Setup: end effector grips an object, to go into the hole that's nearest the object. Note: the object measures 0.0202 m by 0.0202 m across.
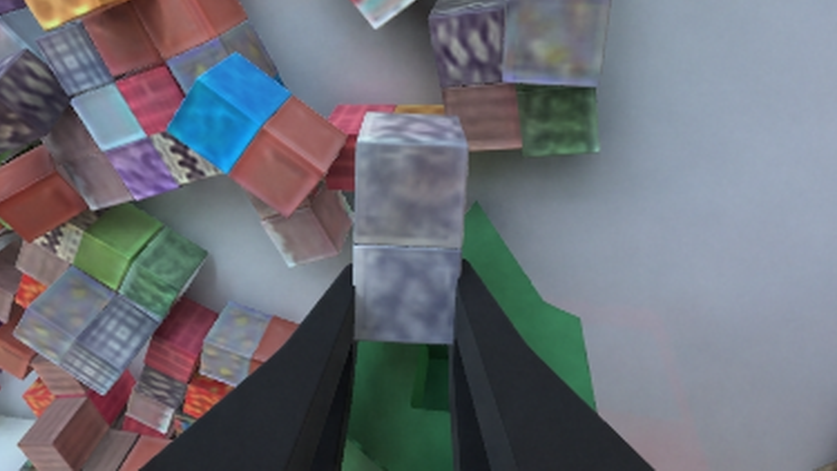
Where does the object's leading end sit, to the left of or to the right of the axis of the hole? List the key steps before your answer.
Leading end at x=404, y=310, hole at x=465, y=365
Gap along the axis ≈ 19.3 mm
Pushed straight in, it lands at x=413, y=375
Its miss has a component of 52.4 px to the left
Scale that way ≈ 4.44 px/mm
Offset = 52.4 / 4.44 = 11.8 mm
Answer: Left

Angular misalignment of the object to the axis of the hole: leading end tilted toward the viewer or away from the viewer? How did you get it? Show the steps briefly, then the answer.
If it were straight, the object would be seen about 44° from end-on
It's seen about 54° from end-on
Its rear end leans 54 - 44 = 10° away from the viewer, so its leading end points toward the viewer
Answer: Toward

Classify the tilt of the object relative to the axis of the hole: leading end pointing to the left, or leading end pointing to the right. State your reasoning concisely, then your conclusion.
Leading end at x=404, y=310
30 mm back along its center line: x=410, y=175
If it were straight, that would be at x=386, y=190
The difference has a component of 23.8 px to the right
At about 5.13 px/mm, that's 23.8 / 5.13 = 4.6 mm
Its rear end leans asin(4.6 / 30) = 9° that way, so its leading end points to the left
Answer: Left

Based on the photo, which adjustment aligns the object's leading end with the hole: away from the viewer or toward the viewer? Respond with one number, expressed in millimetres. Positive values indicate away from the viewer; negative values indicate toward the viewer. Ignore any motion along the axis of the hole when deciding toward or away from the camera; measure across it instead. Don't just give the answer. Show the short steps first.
Leading end at x=404, y=310, hole at x=465, y=365
Gap along the axis ≈ 19.3 mm
Pushed straight in, it lands at x=413, y=375
Its miss has a component of 4.2 px toward the viewer
Scale that way ≈ 4.09 px/mm
Offset = 4.2 / 4.09 = 1.0 mm
Answer: 1.0

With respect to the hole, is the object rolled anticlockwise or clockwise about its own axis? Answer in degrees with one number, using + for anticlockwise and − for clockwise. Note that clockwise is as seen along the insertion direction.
10

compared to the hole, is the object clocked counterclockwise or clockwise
counterclockwise

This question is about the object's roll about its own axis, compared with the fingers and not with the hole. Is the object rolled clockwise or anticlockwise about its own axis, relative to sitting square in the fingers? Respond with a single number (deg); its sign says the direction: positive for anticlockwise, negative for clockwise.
1
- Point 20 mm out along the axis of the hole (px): x=458, y=297
